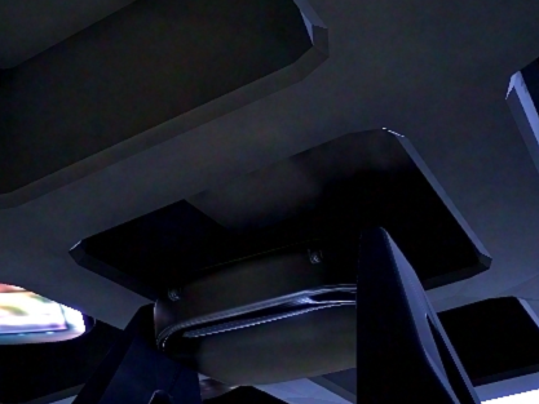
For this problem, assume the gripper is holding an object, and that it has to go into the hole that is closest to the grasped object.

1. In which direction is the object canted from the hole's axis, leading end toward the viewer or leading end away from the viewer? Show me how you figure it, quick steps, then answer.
If it were straight, the object would be seen about 67° from end-on
It's seen about 71° from end-on
Its tail end leans 71 - 67 = 4° away from the viewer, so its leading end points toward the viewer
So: Toward
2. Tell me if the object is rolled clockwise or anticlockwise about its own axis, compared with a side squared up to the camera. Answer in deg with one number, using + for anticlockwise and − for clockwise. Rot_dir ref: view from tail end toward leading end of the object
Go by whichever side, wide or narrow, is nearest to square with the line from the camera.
14
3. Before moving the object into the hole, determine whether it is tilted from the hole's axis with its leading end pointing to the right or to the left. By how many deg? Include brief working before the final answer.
Leading end at [284, 286]
10 mm back along its center line: [294, 339]
If it were straight, that would be at [292, 338]
The difference has a component of 1.6 px to the right
At about 5.47 px/mm, that's 1.6 / 5.47 = 0.3 mm
Its tail end leans asin(0.3 / 10) = 2° that way, so its leading end points to the left
So: Left, 2 degrees
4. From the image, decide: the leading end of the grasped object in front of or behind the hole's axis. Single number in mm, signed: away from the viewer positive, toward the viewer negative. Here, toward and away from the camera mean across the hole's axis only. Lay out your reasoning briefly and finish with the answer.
Leading end at [284, 286], hole at [296, 261]
Gap along the axis ≈ 3.2 mm
Pushed straight in, it lands at [282, 271]
Its miss has a component of 7.9 px away from the viewer
Scale that way ≈ 2.2 px/mm
Offset = 7.9 / 2.2 = 3.6 mm
So: 3.6
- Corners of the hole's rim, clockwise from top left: [56, 251], [390, 118], [499, 270], [242, 344]
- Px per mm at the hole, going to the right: 5.3
